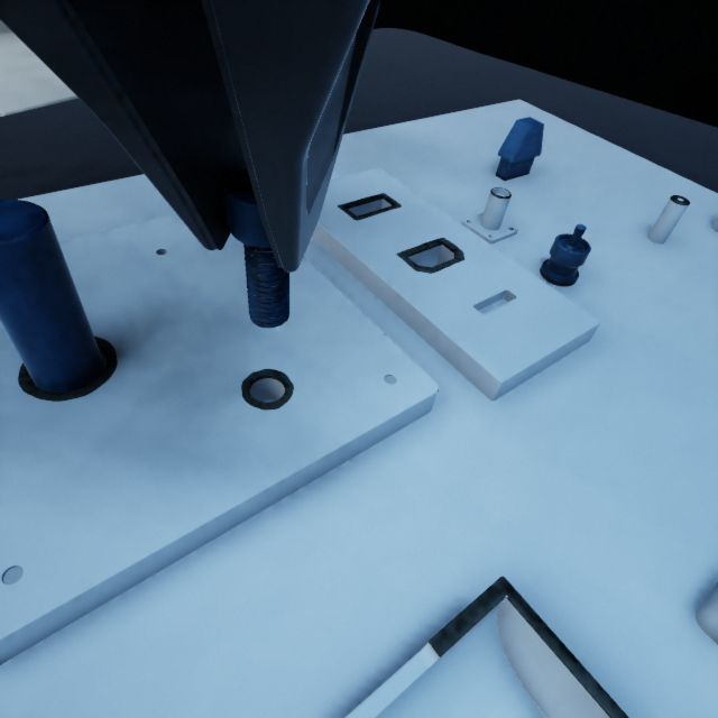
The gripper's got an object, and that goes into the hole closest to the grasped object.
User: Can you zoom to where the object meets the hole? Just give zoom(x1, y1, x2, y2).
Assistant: zoom(100, 140, 440, 480)
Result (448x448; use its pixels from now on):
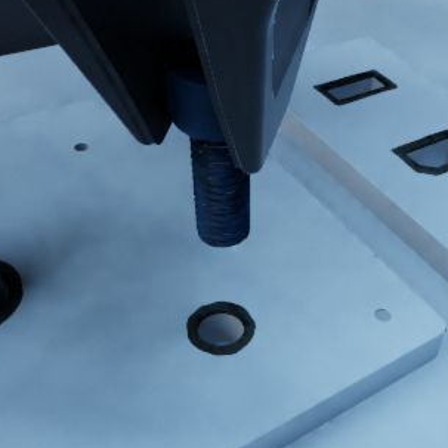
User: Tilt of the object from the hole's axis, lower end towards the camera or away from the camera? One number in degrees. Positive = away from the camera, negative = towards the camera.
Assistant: 1
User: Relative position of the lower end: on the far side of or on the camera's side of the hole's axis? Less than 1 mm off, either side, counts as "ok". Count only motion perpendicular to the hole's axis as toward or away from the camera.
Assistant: Camera's side
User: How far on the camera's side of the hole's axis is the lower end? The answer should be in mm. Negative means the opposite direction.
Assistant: 6
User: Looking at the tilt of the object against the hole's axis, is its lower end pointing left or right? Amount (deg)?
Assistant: 0 deg
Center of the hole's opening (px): (220,327)
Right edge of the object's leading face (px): (250,229)
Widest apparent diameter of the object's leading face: 53 px
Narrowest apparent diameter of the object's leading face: 35 px
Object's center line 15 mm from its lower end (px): (220,147)
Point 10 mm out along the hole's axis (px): (219,292)
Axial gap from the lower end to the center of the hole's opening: 31 mm
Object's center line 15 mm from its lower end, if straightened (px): (221,146)
